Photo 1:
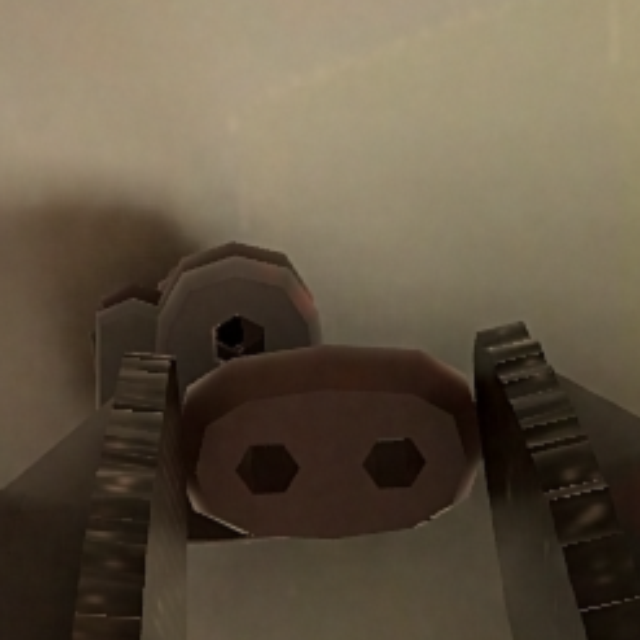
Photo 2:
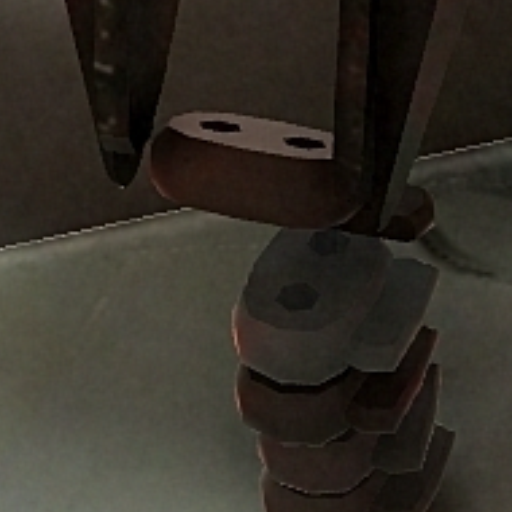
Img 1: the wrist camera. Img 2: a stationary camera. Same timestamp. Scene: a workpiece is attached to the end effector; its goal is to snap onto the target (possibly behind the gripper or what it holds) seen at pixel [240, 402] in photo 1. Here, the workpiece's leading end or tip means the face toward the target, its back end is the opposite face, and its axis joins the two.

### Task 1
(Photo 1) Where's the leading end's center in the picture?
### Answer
(327, 419)

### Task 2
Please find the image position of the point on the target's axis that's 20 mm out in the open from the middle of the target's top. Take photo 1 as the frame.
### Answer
(233, 419)

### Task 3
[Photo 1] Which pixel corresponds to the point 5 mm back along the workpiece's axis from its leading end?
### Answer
(329, 451)

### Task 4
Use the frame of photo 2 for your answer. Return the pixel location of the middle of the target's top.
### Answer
(313, 269)

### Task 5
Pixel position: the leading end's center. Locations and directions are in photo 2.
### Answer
(255, 203)

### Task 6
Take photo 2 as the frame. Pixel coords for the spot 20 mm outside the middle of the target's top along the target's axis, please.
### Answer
(306, 110)

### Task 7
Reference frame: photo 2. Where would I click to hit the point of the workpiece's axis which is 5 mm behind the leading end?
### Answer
(260, 155)

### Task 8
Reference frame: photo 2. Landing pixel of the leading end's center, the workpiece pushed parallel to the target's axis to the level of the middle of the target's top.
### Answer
(258, 249)

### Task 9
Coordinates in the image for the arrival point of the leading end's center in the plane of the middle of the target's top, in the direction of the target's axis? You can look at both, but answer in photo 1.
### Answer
(325, 414)

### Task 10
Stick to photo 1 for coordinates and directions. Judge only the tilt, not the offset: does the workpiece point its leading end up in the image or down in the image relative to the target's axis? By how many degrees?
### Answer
Up, 23°

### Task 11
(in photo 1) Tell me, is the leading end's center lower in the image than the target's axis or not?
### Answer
Yes

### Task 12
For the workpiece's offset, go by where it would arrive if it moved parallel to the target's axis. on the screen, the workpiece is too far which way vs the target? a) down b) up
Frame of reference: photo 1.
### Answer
a
